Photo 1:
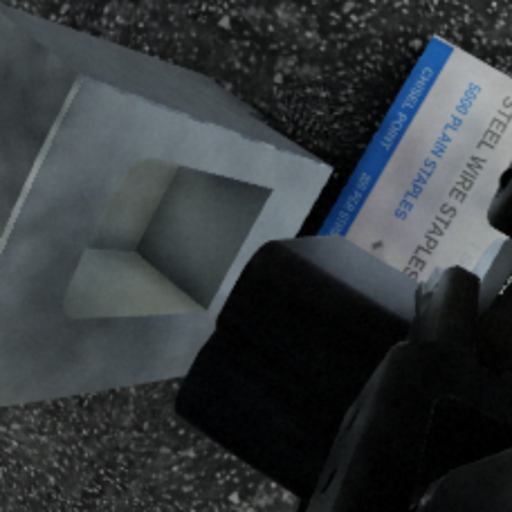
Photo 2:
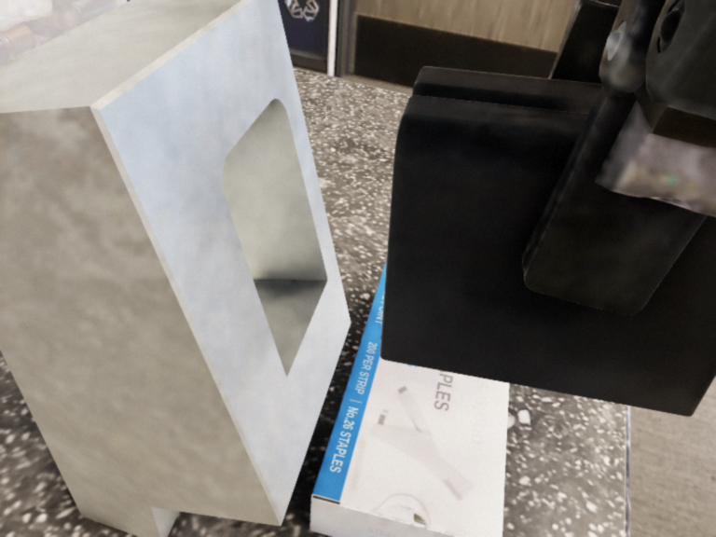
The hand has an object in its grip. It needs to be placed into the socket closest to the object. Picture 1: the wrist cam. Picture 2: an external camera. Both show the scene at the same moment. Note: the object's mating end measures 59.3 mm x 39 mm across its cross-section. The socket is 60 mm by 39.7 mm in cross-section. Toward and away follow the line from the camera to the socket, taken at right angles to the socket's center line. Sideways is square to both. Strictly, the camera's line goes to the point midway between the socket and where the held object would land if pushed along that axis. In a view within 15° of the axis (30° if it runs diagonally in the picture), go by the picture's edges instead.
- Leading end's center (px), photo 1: x=258, y=312
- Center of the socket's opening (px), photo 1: x=174, y=246
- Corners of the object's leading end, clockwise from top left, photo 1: x=255, y=236, x=335, y=231, x=262, y=361, x=156, y=419
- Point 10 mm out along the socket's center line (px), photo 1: x=204, y=270
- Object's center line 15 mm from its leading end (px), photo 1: x=318, y=350
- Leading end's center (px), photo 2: x=398, y=212
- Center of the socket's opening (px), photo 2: x=284, y=236
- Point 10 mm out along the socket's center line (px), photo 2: x=321, y=236
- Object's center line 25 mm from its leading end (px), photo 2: x=507, y=227
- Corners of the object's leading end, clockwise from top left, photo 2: x=421, y=57, x=402, y=263, x=376, y=359, x=391, y=126
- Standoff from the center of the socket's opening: 29.4 mm
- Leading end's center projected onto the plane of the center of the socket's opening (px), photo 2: x=281, y=213
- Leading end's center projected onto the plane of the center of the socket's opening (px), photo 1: x=165, y=238

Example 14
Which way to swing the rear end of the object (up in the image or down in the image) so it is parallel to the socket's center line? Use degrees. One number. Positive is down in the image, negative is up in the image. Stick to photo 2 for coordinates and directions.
-8.6

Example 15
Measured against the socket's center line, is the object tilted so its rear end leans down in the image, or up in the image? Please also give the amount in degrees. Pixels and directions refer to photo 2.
8.6° down

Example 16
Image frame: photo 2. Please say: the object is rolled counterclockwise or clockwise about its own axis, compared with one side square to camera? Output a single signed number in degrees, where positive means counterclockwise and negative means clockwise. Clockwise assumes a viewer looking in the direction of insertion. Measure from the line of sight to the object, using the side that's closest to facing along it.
+32.1

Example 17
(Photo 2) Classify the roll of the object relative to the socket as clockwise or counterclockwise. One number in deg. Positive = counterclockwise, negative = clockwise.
-1.6

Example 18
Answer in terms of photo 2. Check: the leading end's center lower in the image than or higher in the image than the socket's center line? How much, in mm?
5.6 mm higher

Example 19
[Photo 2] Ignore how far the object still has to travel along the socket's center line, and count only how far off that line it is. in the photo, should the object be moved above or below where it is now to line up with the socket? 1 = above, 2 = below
2

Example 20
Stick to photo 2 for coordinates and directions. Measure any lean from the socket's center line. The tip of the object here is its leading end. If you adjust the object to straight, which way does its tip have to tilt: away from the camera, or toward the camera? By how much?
Away from the camera, 6.1 degrees

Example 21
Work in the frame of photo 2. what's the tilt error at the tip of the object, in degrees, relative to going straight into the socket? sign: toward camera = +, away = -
+6.1°

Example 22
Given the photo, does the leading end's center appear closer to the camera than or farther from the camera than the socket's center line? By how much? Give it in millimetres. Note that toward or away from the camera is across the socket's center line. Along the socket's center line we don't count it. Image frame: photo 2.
1.3 mm closer

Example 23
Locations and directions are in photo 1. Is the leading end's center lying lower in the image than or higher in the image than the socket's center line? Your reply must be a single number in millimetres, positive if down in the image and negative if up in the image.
-0.1

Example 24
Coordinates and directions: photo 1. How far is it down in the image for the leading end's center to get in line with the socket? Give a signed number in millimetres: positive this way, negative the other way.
+0.1

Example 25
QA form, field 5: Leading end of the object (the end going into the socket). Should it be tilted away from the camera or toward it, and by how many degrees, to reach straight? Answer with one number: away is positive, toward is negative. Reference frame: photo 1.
9.8°
